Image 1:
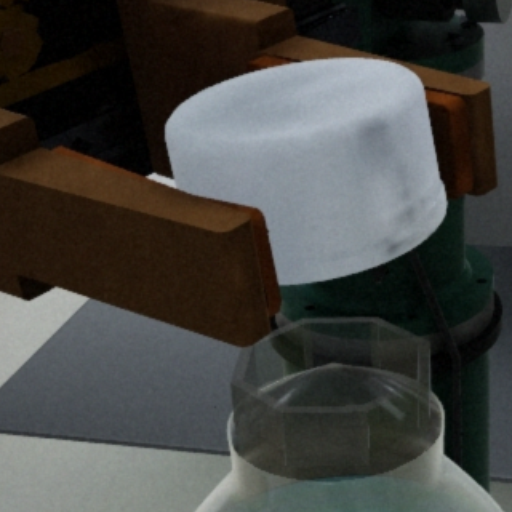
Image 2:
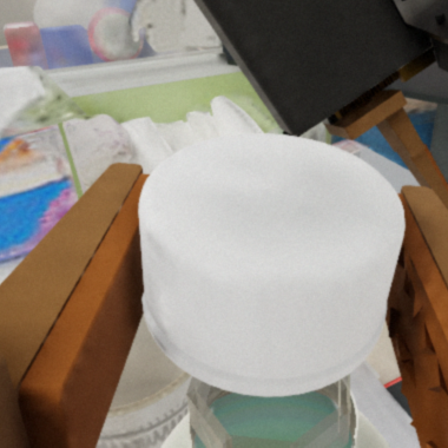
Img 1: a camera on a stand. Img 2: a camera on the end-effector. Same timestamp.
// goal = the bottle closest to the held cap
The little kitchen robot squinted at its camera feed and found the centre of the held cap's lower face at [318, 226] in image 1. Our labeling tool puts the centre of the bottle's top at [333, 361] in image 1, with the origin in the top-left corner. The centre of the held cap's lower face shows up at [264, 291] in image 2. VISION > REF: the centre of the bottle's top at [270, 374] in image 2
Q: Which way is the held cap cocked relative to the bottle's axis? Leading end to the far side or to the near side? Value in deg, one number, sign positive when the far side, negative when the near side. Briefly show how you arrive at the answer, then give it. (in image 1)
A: Leading end at [318, 226]
10 mm back along its center line: [302, 146]
If it were straight, that would be at [313, 145]
The difference has a component of 0.3 px to the near side
At about 2.9 px/mm, that's 0.3 / 2.9 = 0.1 mm
Its upper end leans asin(0.1 / 10) = 1° that way, so its leading end points to the far side
Answer: 1

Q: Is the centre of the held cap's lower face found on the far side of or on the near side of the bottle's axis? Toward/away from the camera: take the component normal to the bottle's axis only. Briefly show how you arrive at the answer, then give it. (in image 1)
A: Image 1: leading end at [318, 226], bottle at [333, 361]
Image 2: leading end at [264, 291], bottle at [270, 374]
Let g be the gap along the axis, d the offset away from image 1's camera, and s the offset to the right in image 1
s ≈ -0.8 mm
In image 1 it looks 15.8 mm out along the axis: 0.88 g + 0.48 d = 15.8
In image 2 it looks 10.0 mm out along the axis: 0.65 g - 0.52 d + 0.56 s = 10.0
Solving: g = 17.2 mm, d = 1.4 mm
Answer: Far side

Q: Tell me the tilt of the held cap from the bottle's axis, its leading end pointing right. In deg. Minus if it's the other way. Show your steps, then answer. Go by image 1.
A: Leading end at [318, 226]
10 mm back along its center line: [302, 146]
If it were straight, that would be at [313, 145]
The difference has a component of 11.1 px left
At about 8.87 px/mm, that's 11.1 / 8.87 = 1.3 mm
Its upper end leans asin(1.3 / 10) = 7° that way, so its leading end points right
Answer: 7
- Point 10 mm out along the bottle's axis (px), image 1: [328, 287]
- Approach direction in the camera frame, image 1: [0.02, 0.91, 0.41]
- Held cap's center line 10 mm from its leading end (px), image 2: [269, 230]
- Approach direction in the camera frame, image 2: [0.03, 0.88, 0.48]
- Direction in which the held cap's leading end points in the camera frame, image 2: [-0.07, 0.83, 0.55]
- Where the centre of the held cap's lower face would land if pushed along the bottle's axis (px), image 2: [267, 382]
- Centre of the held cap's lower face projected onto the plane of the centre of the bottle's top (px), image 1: [326, 356]

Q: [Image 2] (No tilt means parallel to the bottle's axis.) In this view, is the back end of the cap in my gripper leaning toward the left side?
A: No

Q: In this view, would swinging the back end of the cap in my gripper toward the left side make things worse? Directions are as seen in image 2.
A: No
